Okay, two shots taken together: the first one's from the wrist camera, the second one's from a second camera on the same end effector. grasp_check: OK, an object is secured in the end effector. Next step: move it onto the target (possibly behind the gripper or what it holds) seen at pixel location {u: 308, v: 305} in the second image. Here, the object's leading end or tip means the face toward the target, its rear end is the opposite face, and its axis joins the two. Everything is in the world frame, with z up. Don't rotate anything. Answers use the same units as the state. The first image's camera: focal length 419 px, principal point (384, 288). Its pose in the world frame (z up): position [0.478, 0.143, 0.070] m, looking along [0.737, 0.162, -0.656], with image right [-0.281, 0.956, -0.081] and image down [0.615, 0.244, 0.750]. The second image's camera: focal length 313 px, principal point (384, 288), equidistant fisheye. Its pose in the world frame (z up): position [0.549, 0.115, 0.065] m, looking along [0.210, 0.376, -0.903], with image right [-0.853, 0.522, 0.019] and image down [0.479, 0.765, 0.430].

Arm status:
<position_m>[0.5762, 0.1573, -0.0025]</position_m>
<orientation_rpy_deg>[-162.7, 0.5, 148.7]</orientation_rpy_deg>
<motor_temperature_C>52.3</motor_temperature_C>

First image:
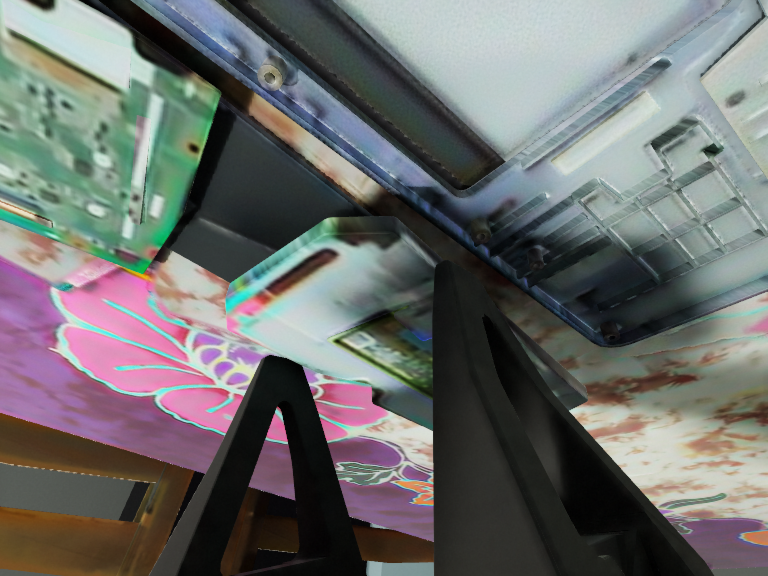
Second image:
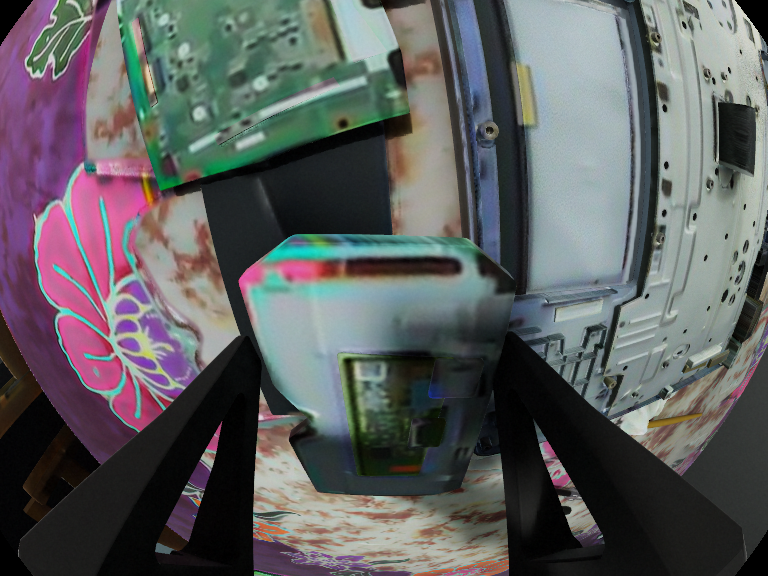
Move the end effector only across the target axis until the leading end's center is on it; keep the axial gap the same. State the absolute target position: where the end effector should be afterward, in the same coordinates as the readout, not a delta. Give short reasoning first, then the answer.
Now at [0.5762, 0.1573, -0.0025]
Move by [0.0115, -0.0321, 0.0000]
x: 0.5762 + 0.0115 = 0.5877
y: 0.1573 - 0.0321 = 0.1252
z: -0.0025 + 0.0000 = -0.0025
Answer: [0.5877, 0.1252, -0.0025]
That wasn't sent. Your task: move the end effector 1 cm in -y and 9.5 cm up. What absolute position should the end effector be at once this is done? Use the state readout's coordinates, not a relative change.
[0.5762, 0.1473, 0.0925]
